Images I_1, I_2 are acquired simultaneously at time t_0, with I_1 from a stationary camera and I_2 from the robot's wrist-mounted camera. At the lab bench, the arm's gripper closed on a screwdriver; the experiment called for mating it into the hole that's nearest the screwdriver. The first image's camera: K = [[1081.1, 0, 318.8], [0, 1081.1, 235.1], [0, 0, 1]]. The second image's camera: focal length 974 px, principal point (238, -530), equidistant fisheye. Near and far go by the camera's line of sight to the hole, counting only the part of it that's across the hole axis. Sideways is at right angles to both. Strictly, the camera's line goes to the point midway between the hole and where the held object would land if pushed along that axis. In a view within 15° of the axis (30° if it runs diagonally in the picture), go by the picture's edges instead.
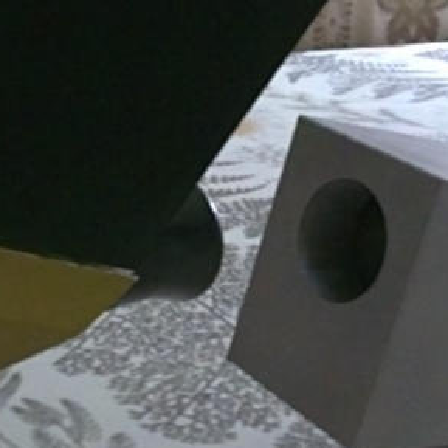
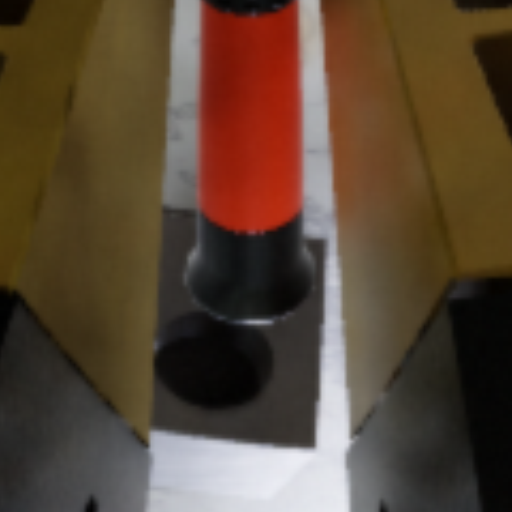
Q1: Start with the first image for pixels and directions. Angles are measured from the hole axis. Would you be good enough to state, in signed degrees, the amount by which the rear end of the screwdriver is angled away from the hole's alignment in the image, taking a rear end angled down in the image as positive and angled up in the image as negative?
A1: +13.9°
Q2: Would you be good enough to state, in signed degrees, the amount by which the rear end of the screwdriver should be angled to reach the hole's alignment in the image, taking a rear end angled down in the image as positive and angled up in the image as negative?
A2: -13.9°
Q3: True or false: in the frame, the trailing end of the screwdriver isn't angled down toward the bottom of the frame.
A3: False
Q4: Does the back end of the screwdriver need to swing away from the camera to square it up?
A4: Yes
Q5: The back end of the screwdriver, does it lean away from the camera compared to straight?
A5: No
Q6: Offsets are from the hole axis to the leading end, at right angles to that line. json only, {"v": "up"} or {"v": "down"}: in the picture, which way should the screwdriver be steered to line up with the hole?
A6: {"v": "up"}
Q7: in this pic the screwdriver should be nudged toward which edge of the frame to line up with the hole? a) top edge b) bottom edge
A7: a
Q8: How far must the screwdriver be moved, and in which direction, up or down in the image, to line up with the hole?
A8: 0.7 mm up
